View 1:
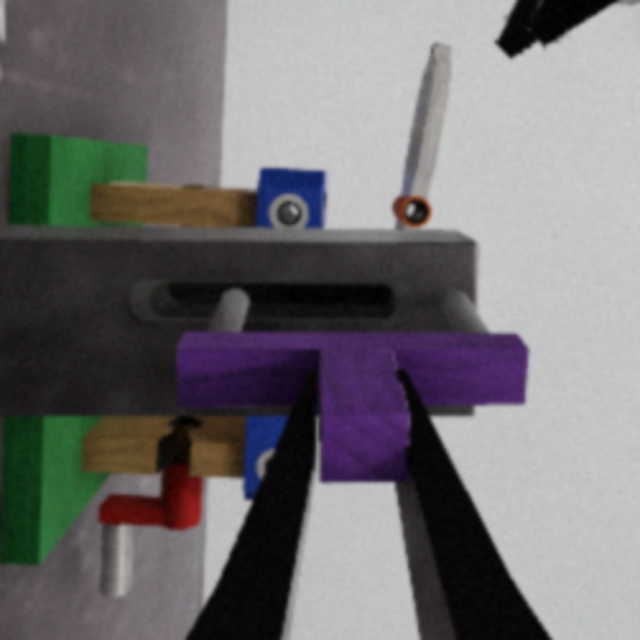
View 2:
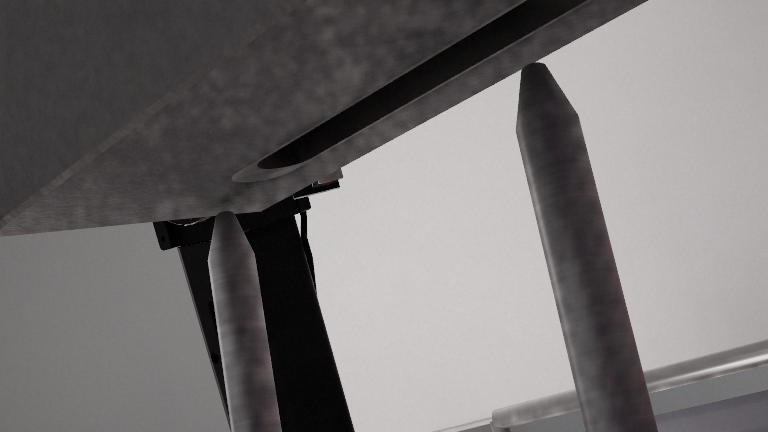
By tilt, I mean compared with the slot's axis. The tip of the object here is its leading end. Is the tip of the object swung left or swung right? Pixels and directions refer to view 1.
It's swung left.
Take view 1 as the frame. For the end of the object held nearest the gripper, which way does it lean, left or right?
right
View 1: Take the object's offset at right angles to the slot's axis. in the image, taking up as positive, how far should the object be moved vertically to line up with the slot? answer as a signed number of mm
-2 mm
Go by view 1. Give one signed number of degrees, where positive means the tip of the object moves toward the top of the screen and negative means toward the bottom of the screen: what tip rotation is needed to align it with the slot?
-8
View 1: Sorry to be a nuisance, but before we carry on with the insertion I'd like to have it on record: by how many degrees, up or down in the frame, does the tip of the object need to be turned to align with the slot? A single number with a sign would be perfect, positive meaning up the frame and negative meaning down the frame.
-8°
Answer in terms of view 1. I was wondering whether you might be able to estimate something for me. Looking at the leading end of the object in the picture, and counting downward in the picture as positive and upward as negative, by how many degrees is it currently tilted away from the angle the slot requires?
-8°
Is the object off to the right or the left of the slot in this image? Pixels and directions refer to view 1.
The right
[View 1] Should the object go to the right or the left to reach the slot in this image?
The left
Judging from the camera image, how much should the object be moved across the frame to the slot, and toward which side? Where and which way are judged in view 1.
19 mm toward the left
